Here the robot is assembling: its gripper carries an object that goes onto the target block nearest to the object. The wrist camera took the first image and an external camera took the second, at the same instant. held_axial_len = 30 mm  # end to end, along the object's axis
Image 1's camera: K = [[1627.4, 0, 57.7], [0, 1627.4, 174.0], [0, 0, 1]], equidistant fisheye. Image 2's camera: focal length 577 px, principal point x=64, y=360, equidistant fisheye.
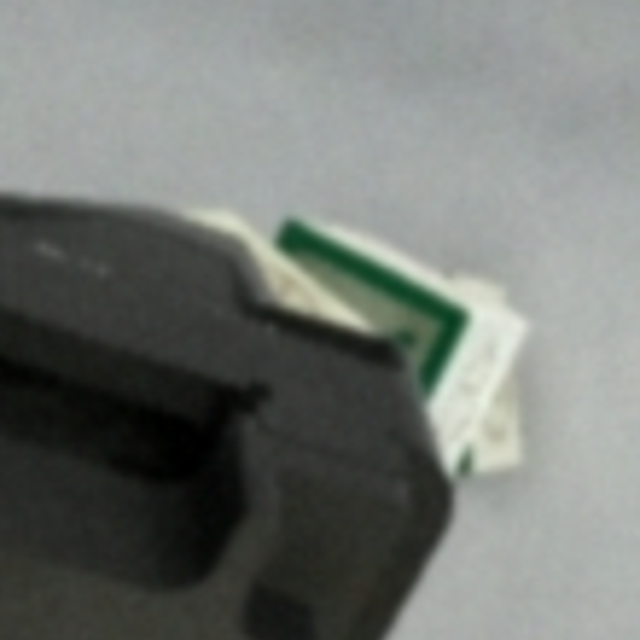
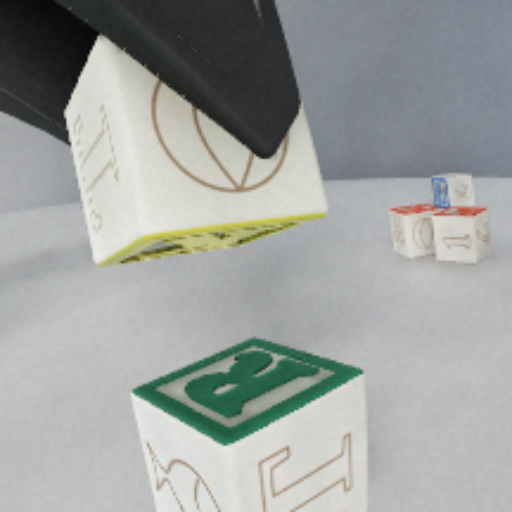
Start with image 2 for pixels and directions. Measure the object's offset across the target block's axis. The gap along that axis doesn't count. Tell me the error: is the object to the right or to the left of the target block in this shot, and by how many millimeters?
To the left, 2.1 millimeters
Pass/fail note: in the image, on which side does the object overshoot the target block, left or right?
Left
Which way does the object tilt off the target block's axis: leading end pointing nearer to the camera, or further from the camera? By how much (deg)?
16° nearer
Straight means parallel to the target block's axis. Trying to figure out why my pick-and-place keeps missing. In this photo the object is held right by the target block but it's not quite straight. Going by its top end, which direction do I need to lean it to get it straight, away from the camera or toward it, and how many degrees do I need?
Toward the camera, 16°
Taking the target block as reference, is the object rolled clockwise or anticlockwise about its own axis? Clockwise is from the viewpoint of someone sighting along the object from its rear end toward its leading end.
Clockwise
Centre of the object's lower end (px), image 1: x=259, y=379
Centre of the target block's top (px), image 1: x=328, y=363
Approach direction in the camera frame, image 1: [0.50, 0.12, 0.86]
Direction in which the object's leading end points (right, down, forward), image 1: [0.69, -0.02, 0.72]
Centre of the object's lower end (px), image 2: x=204, y=243
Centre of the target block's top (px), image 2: x=242, y=379
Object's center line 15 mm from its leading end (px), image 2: x=184, y=153
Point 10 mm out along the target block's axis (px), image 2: x=233, y=323
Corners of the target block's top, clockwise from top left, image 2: x=126, y=388, x=254, y=334, x=368, y=367, x=224, y=445
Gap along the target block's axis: 23.6 mm
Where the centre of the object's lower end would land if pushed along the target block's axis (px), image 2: x=230, y=378
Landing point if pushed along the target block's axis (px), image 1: x=329, y=381
